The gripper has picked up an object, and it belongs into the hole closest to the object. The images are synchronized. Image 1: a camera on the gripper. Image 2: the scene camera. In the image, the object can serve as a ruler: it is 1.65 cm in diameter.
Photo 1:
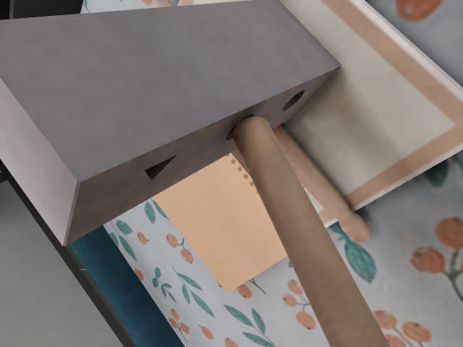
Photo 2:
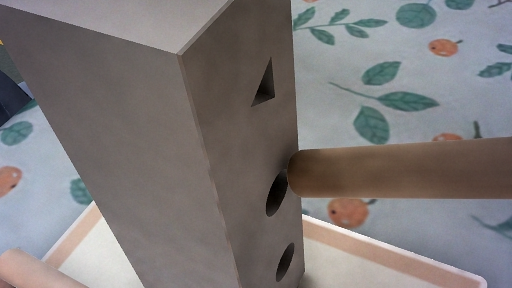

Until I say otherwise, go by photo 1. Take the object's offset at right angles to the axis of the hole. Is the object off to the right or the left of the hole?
It's off to the right.
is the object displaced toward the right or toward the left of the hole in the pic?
toward the right
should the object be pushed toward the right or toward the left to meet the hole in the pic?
toward the left
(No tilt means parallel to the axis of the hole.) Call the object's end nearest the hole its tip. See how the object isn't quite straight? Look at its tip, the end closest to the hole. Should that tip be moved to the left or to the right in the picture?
Left
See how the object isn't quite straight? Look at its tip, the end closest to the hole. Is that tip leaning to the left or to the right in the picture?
Right
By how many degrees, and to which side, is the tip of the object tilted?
12° to the right
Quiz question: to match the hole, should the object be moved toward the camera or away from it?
Away from it
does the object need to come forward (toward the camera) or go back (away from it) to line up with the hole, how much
back, 7.5 mm
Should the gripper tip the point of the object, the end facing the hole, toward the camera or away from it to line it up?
Toward the camera
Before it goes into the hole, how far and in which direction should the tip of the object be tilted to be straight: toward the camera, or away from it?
22° toward the camera
